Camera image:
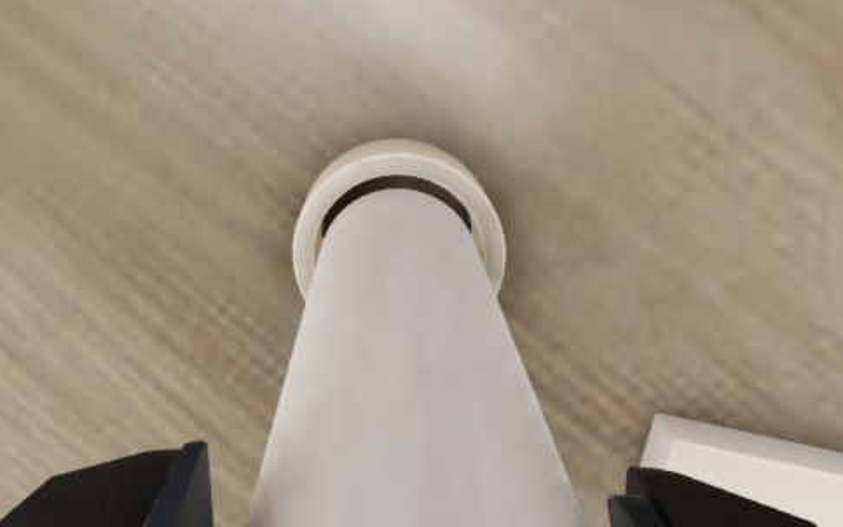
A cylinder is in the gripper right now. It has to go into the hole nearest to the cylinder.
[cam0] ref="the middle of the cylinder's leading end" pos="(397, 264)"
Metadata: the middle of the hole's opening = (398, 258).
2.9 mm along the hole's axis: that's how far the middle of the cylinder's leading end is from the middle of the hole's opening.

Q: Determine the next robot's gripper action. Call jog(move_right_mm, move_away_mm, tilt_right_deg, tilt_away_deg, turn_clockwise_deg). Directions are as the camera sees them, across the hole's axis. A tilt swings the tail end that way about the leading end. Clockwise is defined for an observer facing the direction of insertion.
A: jog(0.1, 0.0, 0, 0, 0)
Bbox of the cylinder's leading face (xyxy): [320, 188, 477, 337]
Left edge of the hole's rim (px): (312, 263)
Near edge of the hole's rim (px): (390, 174)
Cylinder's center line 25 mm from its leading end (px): (402, 330)
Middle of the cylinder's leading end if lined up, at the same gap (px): (398, 264)
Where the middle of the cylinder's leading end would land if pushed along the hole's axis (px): (397, 258)
